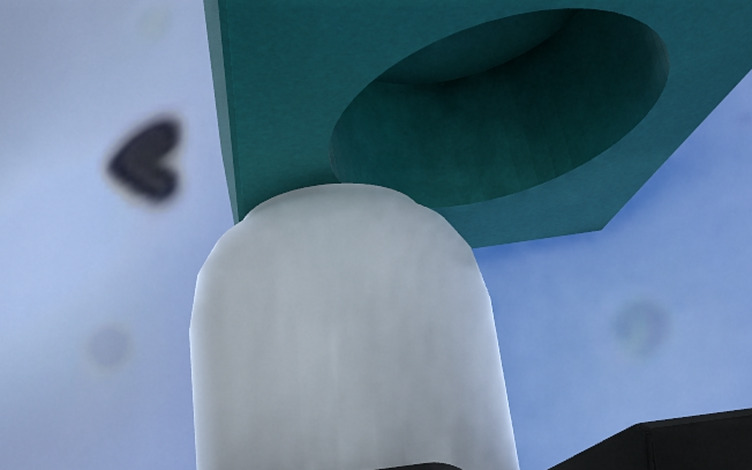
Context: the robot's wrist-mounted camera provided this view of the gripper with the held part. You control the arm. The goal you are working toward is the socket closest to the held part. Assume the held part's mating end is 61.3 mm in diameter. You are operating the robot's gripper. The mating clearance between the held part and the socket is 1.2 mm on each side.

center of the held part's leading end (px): (331, 225)
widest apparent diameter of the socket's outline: 356 px
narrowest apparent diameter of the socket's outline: 171 px
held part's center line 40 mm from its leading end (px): (352, 410)
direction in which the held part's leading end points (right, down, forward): [-0.13, -0.97, 0.23]
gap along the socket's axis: 3 mm
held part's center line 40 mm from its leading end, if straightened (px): (369, 407)
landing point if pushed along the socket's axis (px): (329, 214)
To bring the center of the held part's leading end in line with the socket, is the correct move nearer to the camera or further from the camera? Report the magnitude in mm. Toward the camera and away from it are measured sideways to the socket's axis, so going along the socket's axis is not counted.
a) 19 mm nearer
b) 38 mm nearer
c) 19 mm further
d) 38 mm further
a
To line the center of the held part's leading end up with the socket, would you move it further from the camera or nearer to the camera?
nearer
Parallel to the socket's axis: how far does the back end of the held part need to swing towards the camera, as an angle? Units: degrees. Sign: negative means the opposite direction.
-1
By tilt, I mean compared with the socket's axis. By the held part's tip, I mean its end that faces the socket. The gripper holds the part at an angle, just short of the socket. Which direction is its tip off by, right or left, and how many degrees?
Right, 5 degrees
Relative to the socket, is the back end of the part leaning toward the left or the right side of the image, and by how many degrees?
Toward the left side, 5 degrees
